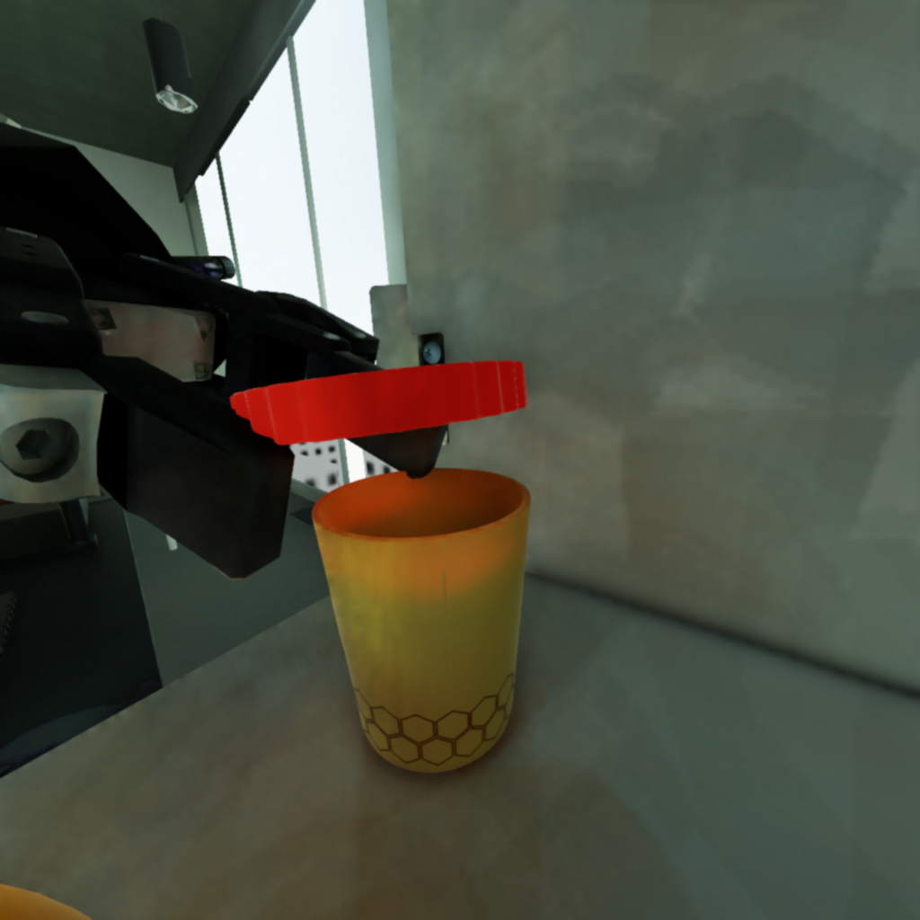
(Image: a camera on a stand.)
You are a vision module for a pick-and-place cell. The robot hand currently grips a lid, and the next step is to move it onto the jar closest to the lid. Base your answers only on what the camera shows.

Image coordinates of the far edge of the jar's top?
(419, 468)

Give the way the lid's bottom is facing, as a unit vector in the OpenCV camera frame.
[0.12, 0.98, 0.18]

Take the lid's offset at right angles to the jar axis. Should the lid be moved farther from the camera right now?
Yes

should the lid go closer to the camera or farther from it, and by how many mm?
farther from the camera, 5 mm

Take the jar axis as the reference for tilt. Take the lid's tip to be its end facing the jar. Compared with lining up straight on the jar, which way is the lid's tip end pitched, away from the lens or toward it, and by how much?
Toward the lens, 4°

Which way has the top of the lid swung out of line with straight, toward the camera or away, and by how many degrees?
Away from the camera, 4°

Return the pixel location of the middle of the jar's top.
(423, 494)

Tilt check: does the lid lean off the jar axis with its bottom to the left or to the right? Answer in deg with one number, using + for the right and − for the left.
4

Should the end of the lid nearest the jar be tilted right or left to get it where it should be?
left

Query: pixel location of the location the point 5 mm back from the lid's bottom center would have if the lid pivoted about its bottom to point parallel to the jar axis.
(390, 394)

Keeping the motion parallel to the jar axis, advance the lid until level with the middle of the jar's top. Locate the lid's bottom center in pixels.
(399, 505)

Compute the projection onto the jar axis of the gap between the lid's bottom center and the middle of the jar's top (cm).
1.7 cm

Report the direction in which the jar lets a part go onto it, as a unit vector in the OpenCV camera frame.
[0.04, 0.97, 0.23]

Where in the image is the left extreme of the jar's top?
(313, 504)

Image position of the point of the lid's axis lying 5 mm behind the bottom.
(388, 394)

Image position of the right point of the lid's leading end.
(521, 404)

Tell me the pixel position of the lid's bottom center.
(392, 421)

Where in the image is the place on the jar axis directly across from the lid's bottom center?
(418, 416)

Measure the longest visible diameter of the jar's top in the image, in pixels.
218 px

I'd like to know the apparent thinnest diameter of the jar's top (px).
71 px

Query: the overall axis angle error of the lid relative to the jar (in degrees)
5°
